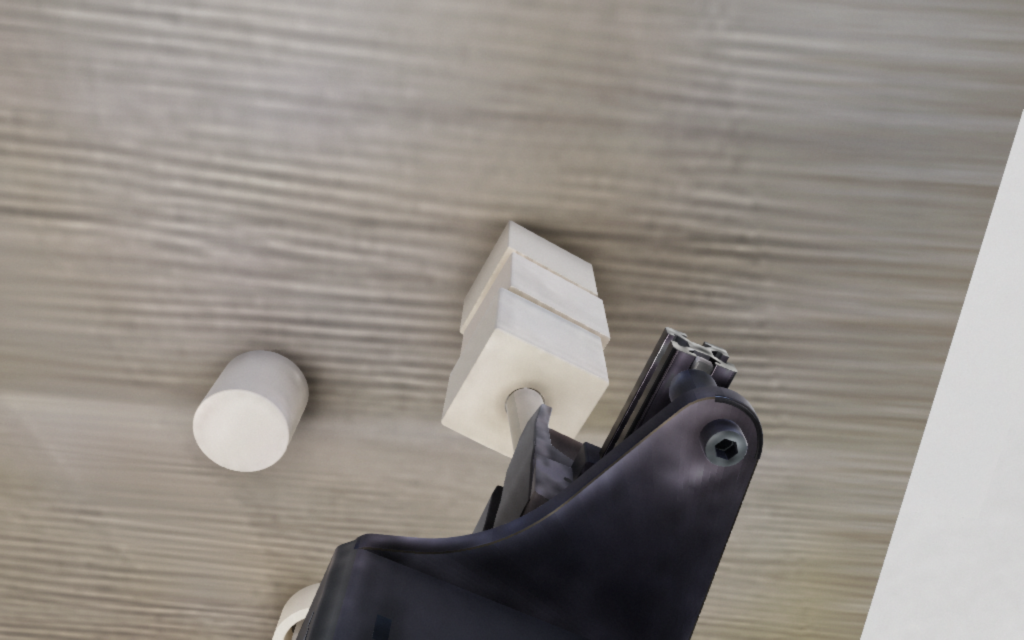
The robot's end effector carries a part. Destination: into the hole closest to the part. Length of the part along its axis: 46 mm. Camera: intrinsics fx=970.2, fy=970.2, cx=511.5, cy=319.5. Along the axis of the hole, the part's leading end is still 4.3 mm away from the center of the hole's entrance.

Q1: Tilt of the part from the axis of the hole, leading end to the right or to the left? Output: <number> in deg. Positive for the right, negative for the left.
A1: -5
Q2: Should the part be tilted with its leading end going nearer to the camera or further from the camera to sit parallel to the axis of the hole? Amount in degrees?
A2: 1° nearer
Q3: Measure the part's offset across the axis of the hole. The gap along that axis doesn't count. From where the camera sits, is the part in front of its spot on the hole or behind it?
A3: in front
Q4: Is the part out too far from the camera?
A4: No
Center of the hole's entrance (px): [525, 405]
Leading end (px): [524, 404]
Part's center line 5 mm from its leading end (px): [526, 413]
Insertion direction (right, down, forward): [0.01, -0.38, 0.93]
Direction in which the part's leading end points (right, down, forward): [-0.08, -0.35, 0.93]
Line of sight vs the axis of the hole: 27°
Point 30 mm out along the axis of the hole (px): [525, 471]
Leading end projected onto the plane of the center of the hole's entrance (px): [524, 396]
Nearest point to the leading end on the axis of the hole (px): [525, 414]
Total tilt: 5°
